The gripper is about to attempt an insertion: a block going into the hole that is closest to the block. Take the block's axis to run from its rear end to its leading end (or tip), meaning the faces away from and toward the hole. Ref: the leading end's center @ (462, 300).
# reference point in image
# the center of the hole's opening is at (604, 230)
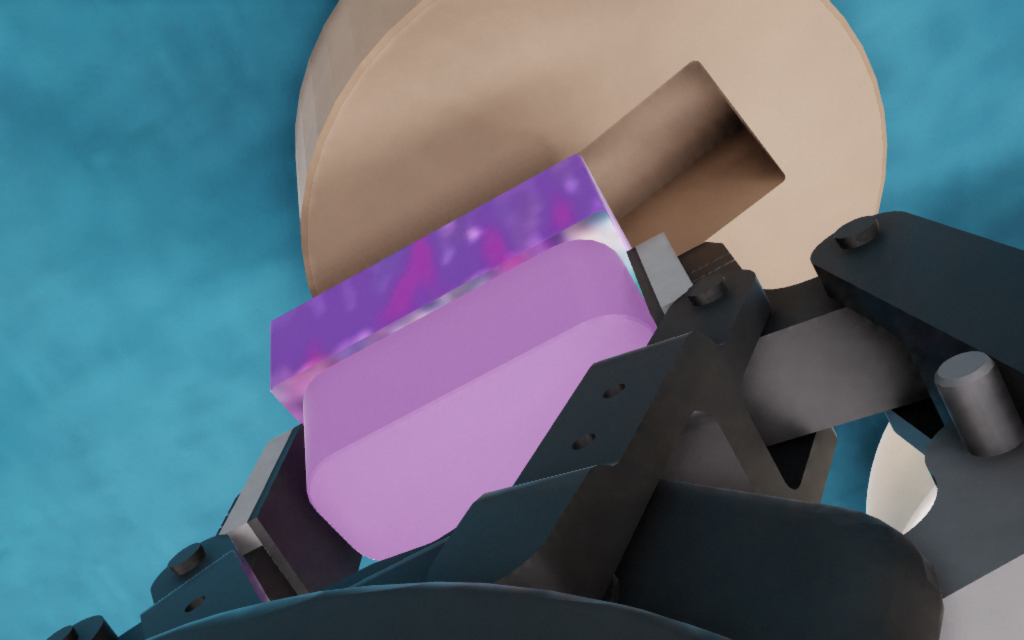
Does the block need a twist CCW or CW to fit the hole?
It needs a 12° twist CCW.
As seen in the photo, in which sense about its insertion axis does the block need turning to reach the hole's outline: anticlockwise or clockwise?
anticlockwise
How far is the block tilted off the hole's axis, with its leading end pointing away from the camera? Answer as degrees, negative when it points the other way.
0
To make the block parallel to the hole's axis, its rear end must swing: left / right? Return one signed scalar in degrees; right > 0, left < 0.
1
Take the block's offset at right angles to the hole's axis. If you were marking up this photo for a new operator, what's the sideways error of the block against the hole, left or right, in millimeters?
Left, 28.6 mm
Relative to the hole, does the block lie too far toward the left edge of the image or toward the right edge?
It lies too far toward the left edge.
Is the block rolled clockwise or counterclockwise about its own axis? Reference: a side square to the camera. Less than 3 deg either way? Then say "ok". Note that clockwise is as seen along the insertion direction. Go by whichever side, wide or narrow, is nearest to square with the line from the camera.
counterclockwise
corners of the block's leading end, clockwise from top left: (267, 323), (578, 151), (649, 279), (362, 430)
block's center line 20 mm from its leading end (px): (480, 370)
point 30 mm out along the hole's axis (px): (651, 324)
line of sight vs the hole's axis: 35 deg
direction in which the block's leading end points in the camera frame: [-0.18, -0.59, 0.79]
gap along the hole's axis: 6.1 mm
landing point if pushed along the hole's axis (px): (457, 282)
